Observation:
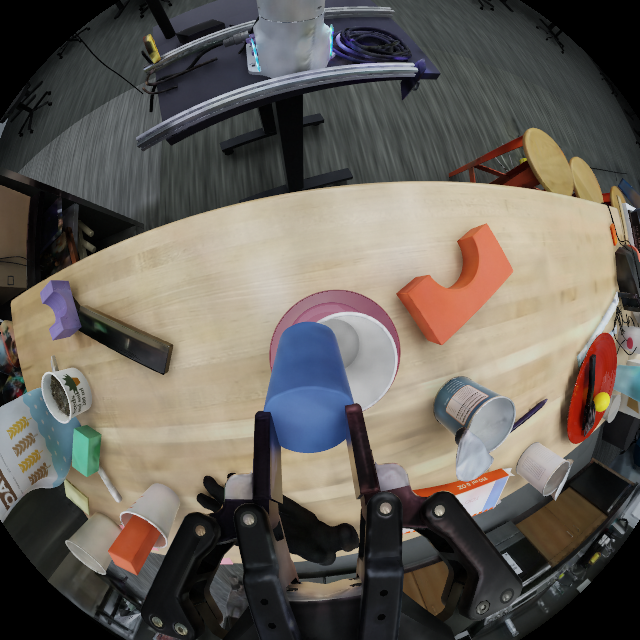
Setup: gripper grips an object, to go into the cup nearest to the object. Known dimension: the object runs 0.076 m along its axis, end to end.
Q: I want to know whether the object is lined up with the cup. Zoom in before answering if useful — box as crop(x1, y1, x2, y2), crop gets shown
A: crop(170, 200, 480, 510)
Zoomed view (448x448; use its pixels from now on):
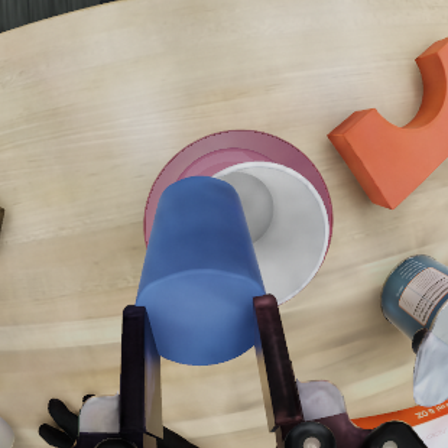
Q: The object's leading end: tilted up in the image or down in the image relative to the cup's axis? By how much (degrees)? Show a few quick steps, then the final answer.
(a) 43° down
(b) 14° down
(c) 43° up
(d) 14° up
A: Leading end at [199, 212]
50 mm back along its center line: [203, 273]
If it were straight, that would be at [202, 240]
The difference has a component of 34.4 px down in the image
At about 2.78 px/mm, that's 34.4 / 2.78 = 12.4 mm
Its back end leans asin(12.4 / 50) = 14° that way, so its leading end points up in the image
Answer: d
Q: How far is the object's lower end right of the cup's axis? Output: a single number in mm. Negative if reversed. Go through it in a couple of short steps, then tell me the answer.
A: Leading end at [199, 212], cup at [253, 241]
Gap along the axis ≈ 6.4 mm
Pushed straight in, it lands at [199, 210]
Its miss has a component of 54.3 px left
Scale that way ≈ 2.04 px/mm
Offset = 54.3 / 2.04 = 26.6 mm
Answer: -26.6
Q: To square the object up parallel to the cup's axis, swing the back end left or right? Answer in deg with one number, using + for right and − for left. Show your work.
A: Leading end at [199, 212]
50 mm back along its center line: [203, 273]
If it were straight, that would be at [202, 240]
The difference has a component of 1.0 px right
At about 2.93 px/mm, that's 1.0 / 2.93 = 0.3 mm
Its back end leans asin(0.3 / 50) = 0° that way
Answer: 0
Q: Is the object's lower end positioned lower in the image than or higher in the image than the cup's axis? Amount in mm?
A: Higher, 16.2 mm
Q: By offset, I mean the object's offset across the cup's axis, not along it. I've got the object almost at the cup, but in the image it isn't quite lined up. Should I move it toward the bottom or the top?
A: bottom
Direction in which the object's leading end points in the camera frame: [-0.07, -0.33, 0.94]
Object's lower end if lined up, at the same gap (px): [255, 245]
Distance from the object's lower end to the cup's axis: 31.2 mm
